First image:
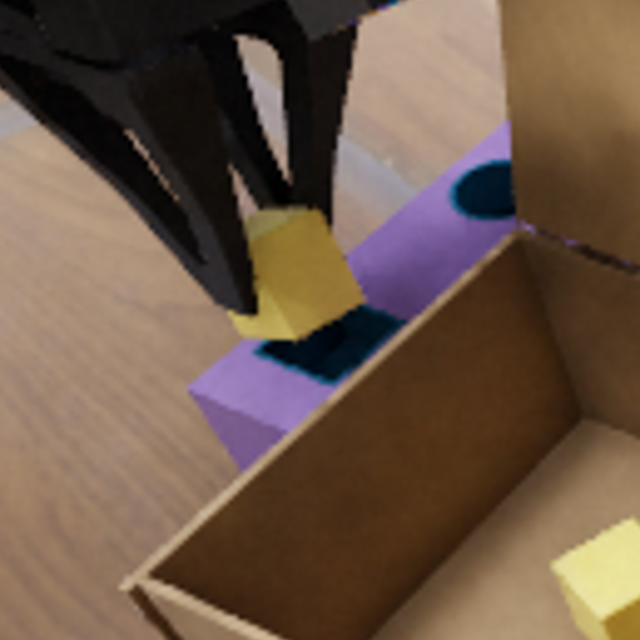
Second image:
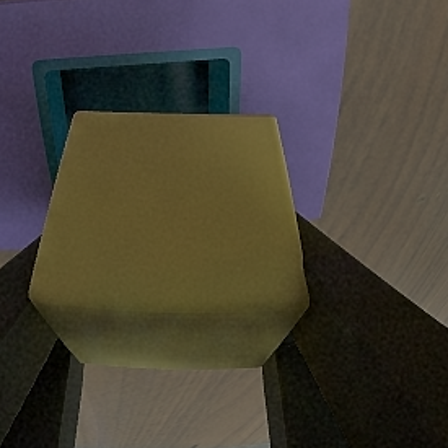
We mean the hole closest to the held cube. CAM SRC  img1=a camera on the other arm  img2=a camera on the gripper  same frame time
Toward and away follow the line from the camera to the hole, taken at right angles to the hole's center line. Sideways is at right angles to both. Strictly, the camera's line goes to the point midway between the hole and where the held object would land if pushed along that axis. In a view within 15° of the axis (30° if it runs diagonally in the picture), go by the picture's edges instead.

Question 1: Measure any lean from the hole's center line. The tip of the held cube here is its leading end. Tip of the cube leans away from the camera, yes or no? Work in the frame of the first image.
No

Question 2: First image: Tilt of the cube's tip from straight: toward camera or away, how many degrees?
Toward, 20°

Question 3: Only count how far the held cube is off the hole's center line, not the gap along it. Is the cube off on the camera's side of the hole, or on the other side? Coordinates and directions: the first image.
the camera's side

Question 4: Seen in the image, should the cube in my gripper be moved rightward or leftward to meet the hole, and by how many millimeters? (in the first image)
Rightward, 3.6 mm

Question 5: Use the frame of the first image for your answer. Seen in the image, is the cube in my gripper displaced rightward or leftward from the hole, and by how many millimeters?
Leftward, 3.6 mm

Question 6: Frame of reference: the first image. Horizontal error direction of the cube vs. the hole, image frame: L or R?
L
